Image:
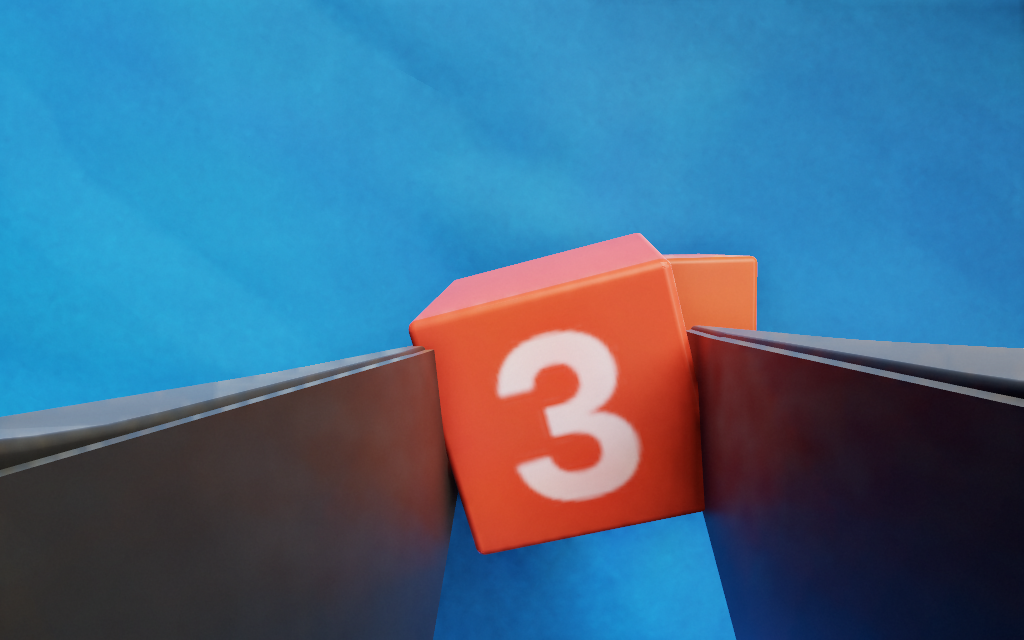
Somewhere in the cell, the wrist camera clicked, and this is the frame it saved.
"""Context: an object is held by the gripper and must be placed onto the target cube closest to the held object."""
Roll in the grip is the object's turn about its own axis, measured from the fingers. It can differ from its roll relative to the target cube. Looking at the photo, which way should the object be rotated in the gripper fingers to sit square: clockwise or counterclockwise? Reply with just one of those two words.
clockwise

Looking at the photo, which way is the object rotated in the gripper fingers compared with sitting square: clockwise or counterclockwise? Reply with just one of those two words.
counterclockwise

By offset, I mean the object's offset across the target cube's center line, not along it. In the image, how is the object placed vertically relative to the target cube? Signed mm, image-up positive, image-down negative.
+1.1 mm

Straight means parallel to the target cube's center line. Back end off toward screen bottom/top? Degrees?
Toward screen bottom, 7°

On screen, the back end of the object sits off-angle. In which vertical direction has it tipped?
Down

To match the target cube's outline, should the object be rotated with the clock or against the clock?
with

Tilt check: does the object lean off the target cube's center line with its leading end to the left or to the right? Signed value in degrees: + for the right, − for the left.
+7
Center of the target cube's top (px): (668, 349)
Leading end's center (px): (568, 348)
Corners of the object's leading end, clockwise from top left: (450, 280), (641, 230), (685, 415), (502, 455)
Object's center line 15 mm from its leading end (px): (568, 378)
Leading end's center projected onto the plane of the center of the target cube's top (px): (564, 343)
